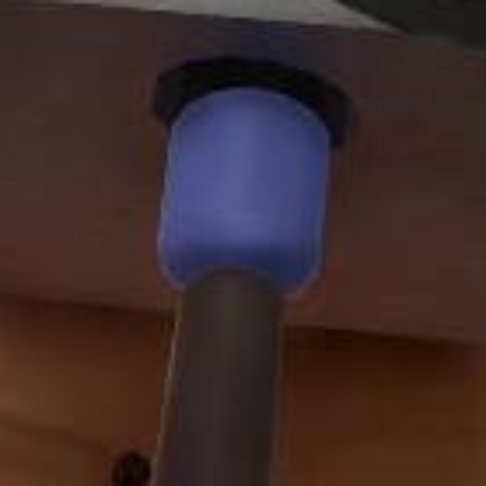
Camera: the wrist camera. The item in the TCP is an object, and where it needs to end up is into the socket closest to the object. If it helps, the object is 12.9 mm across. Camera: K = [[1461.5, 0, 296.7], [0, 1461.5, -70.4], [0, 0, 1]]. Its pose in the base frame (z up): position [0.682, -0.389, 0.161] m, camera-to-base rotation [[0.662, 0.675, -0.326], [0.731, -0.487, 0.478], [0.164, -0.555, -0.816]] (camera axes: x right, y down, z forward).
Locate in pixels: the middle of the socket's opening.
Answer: (253, 111)

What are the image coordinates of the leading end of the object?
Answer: (253, 118)

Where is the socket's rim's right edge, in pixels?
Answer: (360, 127)

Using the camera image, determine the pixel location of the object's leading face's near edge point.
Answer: (259, 76)

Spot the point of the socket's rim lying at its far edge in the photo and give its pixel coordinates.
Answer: (246, 158)

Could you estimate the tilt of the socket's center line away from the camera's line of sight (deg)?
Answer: 62

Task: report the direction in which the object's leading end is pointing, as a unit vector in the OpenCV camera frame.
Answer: [0.08, -0.77, 0.64]

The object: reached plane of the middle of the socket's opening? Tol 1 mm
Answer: Yes

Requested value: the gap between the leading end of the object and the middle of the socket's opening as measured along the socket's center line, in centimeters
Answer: 0.03

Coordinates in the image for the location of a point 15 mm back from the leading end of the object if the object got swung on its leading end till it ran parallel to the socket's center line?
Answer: (228, 291)

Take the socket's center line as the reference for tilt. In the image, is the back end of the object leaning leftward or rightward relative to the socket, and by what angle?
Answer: Rightward, 2°

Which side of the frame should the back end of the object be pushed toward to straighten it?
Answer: Left

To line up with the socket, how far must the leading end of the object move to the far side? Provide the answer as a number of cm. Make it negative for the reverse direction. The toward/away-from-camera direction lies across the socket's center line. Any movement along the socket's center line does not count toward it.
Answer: -0.05

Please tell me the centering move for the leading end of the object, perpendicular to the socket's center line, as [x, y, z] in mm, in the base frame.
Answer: [-0.1, -0.1, 0.5]

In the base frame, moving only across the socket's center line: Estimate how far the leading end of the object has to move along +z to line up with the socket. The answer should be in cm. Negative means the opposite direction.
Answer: +0.05

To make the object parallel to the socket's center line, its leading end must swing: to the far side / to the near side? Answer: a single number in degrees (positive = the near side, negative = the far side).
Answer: +4

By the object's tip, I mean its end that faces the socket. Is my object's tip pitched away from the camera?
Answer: Yes.

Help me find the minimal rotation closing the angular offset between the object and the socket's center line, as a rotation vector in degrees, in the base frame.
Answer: [3, 3, -1]
